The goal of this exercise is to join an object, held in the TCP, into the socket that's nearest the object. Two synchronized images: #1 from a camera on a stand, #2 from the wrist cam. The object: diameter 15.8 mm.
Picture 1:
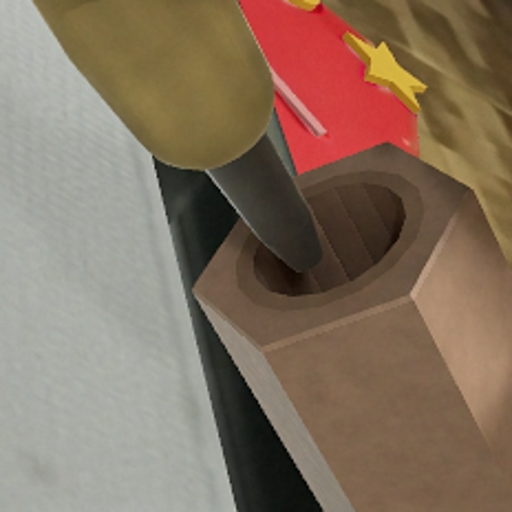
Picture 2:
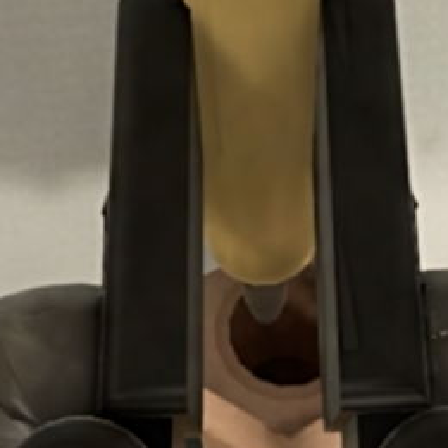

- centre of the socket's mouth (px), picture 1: (328, 237)
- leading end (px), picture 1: (308, 259)
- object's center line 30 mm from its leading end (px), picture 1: (157, 31)
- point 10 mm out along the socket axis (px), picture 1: (288, 163)
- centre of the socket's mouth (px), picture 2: (288, 328)
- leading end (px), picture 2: (266, 312)
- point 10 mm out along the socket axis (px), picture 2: (288, 298)
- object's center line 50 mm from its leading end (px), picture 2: (255, 76)
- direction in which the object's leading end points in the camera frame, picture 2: [0.01, 0.63, 0.78]
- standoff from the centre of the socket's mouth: 1 mm
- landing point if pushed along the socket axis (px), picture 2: (266, 314)
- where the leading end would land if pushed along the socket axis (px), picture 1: (310, 263)

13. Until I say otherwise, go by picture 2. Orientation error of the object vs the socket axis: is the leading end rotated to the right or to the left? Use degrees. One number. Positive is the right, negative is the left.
1

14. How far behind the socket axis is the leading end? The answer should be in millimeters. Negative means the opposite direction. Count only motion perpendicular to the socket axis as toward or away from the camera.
2

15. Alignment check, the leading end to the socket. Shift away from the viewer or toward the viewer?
toward

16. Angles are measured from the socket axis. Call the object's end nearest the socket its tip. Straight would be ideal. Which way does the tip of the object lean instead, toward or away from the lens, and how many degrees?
Toward the lens, 4°

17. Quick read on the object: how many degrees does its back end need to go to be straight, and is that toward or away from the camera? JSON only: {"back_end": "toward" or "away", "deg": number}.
{"back_end": "toward", "deg": 4}

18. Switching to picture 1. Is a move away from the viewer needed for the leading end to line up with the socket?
yes

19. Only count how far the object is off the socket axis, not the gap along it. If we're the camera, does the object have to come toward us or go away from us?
away from us
